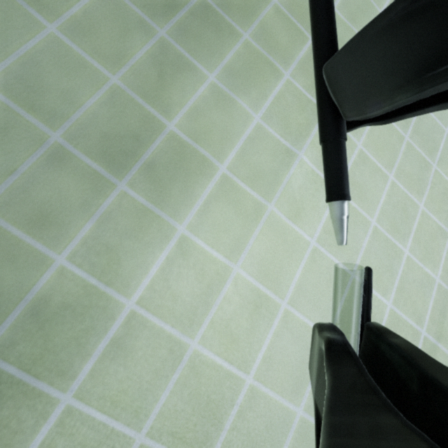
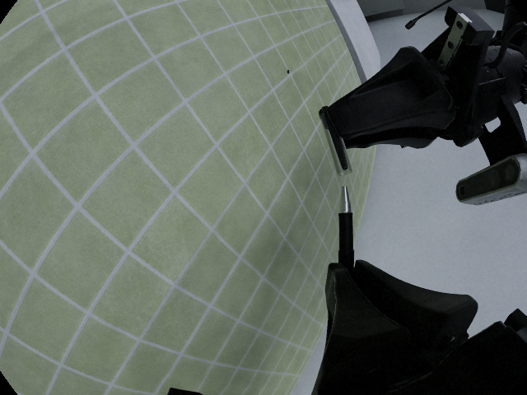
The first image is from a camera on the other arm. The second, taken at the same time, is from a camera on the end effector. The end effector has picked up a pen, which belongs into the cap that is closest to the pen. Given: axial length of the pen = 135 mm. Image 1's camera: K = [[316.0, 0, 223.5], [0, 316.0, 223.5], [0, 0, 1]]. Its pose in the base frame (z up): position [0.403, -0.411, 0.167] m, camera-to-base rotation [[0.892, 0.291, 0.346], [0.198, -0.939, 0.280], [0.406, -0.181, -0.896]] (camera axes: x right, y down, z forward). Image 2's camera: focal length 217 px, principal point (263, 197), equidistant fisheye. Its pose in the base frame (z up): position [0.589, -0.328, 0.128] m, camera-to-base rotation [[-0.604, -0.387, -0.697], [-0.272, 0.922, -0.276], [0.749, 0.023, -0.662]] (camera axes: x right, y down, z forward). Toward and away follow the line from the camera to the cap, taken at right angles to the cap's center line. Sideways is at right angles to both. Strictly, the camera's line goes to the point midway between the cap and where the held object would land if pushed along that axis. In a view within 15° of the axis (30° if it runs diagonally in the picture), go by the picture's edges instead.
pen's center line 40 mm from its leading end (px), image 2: (346, 255)
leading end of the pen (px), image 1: (342, 245)
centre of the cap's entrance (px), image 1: (349, 266)
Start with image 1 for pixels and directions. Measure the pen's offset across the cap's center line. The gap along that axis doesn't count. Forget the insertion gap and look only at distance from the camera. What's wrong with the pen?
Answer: Too far from the camera.
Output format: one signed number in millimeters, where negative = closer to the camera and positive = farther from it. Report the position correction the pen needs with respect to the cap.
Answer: -1
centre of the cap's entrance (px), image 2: (345, 173)
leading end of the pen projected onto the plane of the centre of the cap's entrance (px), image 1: (340, 264)
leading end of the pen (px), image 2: (344, 186)
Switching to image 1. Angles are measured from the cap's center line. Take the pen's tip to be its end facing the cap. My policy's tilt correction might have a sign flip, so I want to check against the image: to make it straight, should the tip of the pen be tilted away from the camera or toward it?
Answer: The tip should be tilted away from the camera.
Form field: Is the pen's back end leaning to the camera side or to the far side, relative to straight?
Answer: The back end leans 8° to the far side.
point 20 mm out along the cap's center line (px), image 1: (352, 208)
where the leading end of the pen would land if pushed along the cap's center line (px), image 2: (341, 175)
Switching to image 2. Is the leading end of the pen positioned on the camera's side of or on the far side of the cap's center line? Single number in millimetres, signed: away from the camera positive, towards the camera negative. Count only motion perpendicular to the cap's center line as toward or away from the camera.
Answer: 2
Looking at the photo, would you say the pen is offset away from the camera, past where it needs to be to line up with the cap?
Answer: Yes
